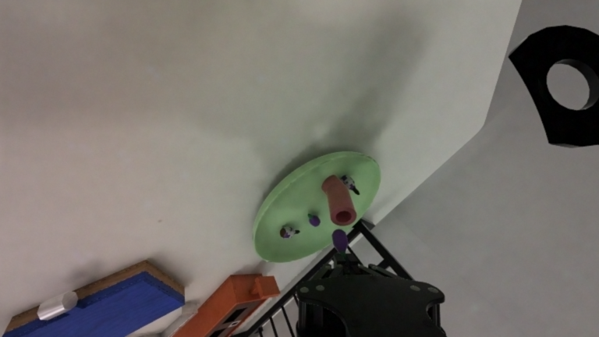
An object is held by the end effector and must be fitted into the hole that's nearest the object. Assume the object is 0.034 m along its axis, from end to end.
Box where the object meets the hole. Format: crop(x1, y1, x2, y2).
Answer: crop(280, 180, 380, 280)
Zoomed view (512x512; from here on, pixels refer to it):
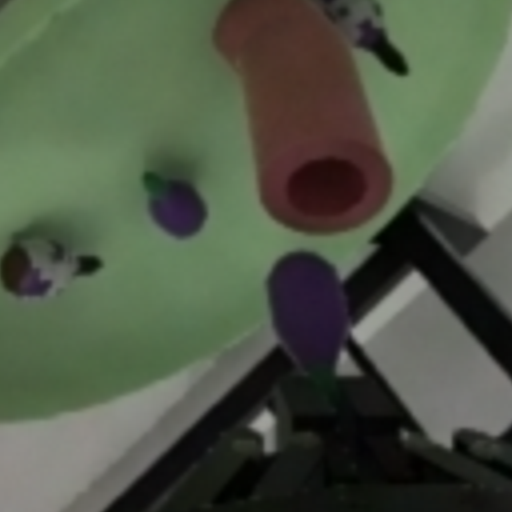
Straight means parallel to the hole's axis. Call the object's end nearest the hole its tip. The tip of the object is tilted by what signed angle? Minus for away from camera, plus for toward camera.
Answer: +7°
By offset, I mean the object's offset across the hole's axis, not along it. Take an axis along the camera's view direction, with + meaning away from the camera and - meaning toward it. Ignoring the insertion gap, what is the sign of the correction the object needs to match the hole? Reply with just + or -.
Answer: -
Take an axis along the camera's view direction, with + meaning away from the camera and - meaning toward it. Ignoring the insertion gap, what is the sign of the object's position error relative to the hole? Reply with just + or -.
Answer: +
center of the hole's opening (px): (326, 188)
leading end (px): (299, 264)
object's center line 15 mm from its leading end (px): (312, 331)
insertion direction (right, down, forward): [0.03, -0.49, 0.87]
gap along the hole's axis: 11 mm
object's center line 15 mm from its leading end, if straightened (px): (311, 325)
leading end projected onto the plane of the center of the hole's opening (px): (291, 224)
